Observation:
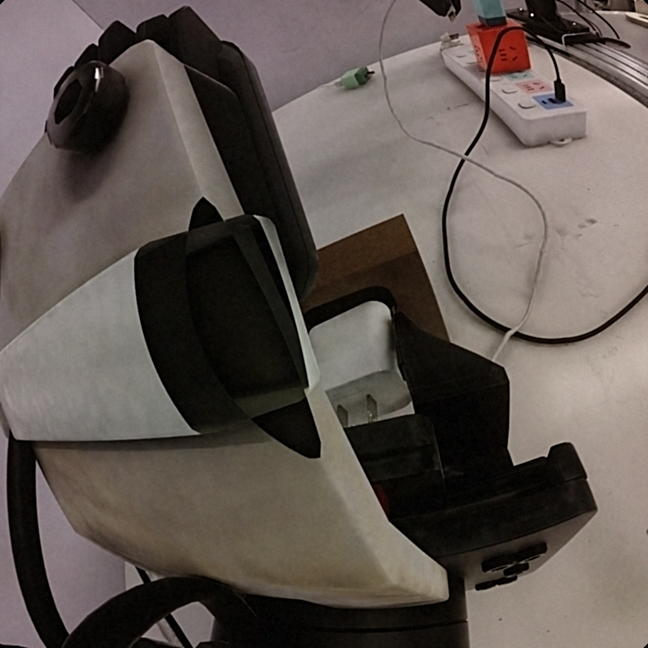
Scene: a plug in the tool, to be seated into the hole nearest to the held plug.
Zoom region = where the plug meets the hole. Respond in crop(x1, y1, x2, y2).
crop(190, 210, 470, 490)
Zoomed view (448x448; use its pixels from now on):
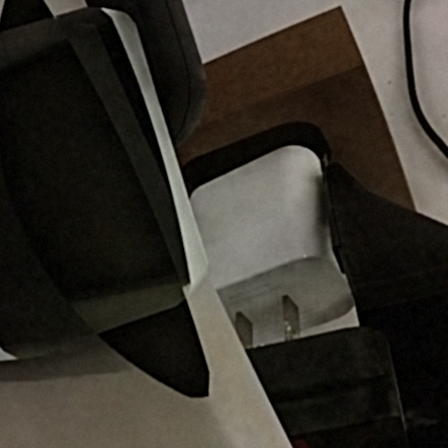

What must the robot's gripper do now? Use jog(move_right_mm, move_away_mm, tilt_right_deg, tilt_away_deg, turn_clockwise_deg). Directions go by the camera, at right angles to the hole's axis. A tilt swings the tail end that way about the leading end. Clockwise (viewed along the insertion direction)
jog(0.4, -8.1, 4, 19, 4)

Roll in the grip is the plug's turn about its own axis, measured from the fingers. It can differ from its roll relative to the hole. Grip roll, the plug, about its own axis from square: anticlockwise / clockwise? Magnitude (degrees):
11 degrees anticlockwise

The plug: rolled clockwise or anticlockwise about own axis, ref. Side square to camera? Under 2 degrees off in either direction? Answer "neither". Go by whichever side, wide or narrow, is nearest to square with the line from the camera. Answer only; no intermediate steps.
Anticlockwise

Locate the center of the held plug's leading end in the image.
(261, 197)

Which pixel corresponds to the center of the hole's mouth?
(257, 164)

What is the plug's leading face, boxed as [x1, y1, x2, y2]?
[189, 145, 333, 241]

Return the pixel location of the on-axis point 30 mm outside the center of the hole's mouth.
(272, 257)

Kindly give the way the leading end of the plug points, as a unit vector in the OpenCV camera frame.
[0.04, -0.63, 0.78]

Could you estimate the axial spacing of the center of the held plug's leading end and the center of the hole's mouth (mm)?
6.5

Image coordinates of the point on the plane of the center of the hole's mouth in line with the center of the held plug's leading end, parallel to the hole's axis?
(258, 179)
